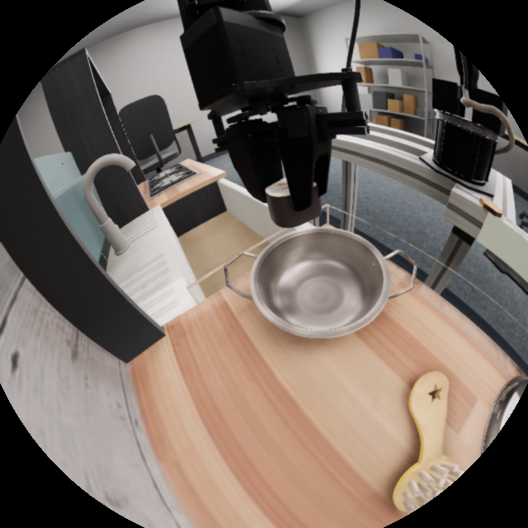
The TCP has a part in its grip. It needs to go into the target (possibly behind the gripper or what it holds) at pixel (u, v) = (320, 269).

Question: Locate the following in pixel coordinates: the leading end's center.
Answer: (296, 215)
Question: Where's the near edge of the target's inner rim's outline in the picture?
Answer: (324, 329)
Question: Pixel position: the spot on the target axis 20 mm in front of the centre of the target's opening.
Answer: (320, 246)
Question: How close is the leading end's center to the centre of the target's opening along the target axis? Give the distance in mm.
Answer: 29.5 mm
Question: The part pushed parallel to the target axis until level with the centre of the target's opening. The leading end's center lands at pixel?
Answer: (300, 249)
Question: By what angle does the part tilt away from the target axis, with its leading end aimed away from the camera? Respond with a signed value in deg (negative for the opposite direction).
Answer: -7
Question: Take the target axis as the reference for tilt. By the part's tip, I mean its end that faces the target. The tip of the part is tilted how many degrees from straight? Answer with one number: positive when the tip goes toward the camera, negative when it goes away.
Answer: +7°
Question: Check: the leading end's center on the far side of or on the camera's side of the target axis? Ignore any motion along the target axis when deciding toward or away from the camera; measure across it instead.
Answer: Far side
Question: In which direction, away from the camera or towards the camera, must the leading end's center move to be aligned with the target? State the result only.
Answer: Towards
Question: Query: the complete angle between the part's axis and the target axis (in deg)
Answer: 7
